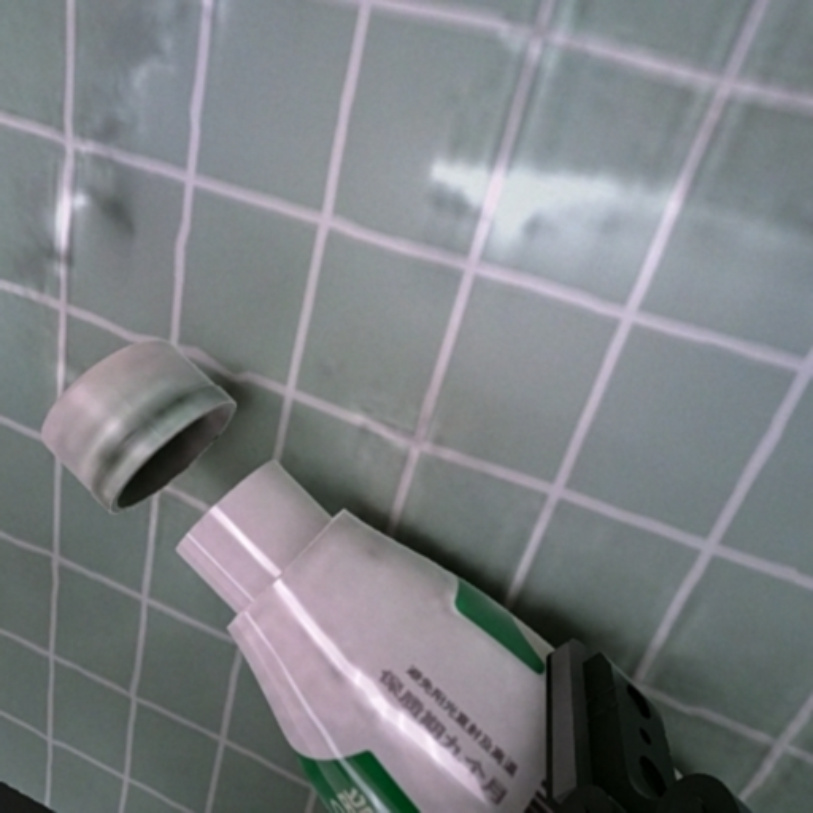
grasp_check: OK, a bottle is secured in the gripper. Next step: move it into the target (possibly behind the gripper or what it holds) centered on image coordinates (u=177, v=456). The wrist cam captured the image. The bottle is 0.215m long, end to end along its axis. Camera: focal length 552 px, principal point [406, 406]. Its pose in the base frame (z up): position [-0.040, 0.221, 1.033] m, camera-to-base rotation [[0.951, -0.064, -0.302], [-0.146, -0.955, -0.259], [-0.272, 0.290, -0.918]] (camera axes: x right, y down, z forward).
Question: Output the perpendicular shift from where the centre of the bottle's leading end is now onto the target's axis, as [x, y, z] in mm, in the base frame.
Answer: [-1.2, -1.0, -1.3]
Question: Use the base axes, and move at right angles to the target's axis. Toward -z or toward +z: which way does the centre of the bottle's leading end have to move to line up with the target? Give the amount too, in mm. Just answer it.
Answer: -z, 1.3 mm
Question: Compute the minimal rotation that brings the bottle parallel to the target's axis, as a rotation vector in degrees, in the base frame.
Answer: [1, 1, 0]
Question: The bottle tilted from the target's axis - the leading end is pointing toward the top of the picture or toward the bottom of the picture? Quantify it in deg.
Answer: up, 1°
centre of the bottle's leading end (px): [227, 504]
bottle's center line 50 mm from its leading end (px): [375, 654]
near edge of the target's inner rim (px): [164, 444]
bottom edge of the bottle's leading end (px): [176, 551]
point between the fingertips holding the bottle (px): [486, 742]
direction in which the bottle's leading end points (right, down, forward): [-0.71, -0.71, 0.02]
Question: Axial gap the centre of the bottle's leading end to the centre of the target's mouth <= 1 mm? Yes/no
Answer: no
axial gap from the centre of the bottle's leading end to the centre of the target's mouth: 17.0 mm
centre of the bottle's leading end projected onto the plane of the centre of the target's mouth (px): [176, 454]
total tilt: 1°
